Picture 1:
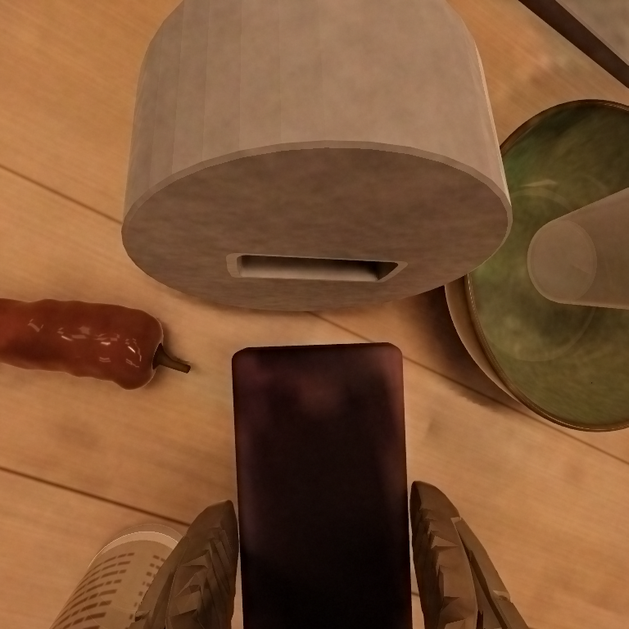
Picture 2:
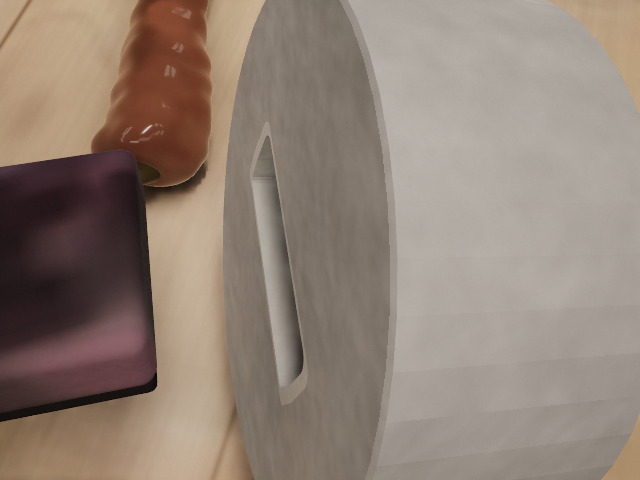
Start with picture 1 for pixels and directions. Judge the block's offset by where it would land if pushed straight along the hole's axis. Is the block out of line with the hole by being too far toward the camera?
No

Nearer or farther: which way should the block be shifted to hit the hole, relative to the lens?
Nearer

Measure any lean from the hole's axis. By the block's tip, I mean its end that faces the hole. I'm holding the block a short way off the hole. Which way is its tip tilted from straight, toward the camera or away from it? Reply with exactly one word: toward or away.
toward

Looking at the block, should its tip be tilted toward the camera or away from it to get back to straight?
away

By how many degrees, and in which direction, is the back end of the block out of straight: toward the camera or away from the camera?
14°, away from the camera

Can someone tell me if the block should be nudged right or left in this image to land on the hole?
It should be nudged right.
